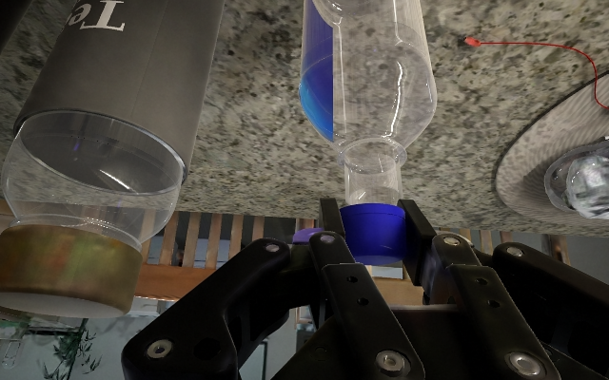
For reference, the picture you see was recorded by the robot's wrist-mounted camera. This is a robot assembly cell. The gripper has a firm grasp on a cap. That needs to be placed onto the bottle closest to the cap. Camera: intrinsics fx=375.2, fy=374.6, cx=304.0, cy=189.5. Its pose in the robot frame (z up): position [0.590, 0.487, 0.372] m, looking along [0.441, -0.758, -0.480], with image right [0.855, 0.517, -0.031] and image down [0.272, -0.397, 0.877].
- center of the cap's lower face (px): [368, 214]
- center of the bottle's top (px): [373, 198]
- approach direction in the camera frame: [0.03, -0.88, 0.48]
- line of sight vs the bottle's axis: 63°
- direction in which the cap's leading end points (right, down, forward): [0.02, -0.93, 0.36]
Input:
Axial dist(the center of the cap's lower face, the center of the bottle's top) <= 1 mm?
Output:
no
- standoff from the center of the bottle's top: 8.7 mm
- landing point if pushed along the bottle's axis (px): [367, 196]
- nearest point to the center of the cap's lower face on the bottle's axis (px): [375, 216]
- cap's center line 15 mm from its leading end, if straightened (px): [370, 247]
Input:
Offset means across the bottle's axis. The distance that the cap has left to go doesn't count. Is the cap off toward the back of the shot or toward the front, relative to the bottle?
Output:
Toward the front
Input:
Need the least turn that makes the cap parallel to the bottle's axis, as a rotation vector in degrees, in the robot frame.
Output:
[-6, -5, 0]
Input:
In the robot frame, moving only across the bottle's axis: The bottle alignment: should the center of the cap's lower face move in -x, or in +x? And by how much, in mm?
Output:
+x, 3.8 mm
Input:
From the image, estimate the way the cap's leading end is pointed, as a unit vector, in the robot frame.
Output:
[-0.08, 0.11, -0.99]
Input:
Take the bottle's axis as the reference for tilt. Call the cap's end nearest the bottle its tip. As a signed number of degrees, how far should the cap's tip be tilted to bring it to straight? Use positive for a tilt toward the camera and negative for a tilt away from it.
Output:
-8°
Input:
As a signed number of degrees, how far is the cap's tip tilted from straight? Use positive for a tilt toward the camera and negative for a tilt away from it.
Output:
+8°
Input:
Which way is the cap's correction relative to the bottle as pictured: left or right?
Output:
Right
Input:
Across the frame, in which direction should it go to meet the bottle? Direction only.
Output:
right
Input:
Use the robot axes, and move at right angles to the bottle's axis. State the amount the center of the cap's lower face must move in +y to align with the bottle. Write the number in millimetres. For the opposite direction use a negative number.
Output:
-0.4
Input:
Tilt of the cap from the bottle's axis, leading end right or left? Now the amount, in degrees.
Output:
right, 1°
